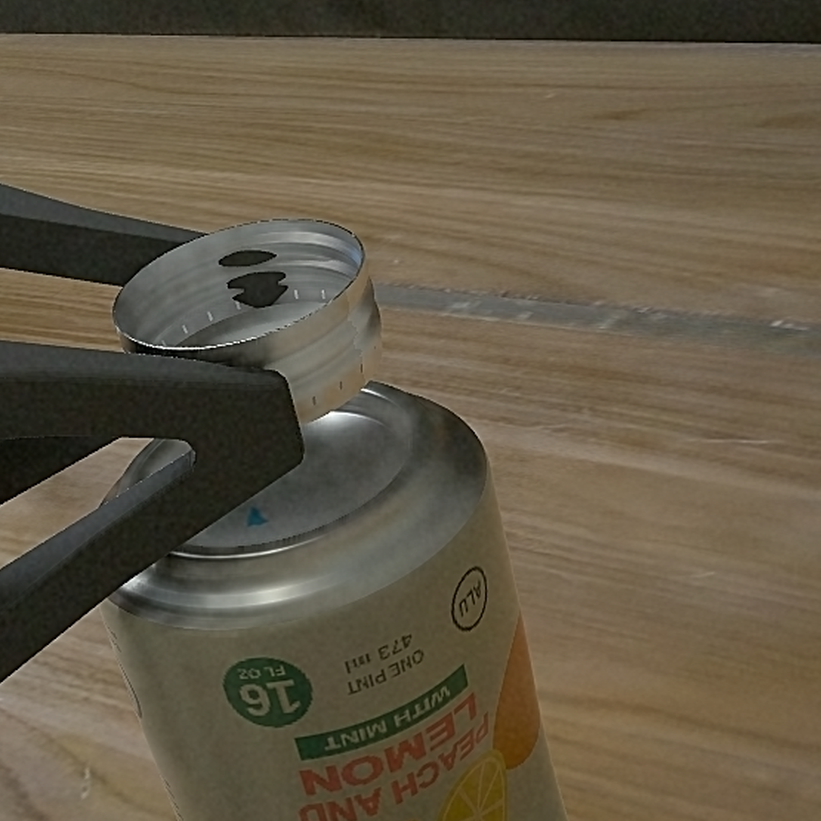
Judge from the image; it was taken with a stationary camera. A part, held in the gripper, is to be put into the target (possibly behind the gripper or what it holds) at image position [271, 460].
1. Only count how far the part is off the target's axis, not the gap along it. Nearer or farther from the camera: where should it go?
farther
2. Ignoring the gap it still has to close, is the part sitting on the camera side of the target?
Yes
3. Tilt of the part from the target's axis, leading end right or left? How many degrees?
0°
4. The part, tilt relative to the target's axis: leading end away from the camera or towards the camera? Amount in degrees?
Away, 1°
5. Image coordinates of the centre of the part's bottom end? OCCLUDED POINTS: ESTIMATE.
(265, 377)
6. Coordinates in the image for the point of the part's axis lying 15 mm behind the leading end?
(240, 292)
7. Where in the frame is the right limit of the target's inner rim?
(408, 420)
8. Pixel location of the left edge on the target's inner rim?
(135, 499)
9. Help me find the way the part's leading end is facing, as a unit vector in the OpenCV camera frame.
[0.23, 0.83, 0.51]
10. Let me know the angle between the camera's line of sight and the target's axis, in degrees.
60°
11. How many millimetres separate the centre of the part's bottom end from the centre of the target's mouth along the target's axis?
14.9 mm
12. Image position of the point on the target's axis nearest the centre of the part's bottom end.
(248, 379)
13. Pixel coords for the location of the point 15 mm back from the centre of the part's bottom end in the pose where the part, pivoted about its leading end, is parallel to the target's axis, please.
(240, 291)
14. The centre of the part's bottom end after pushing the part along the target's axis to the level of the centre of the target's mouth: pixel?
(288, 458)
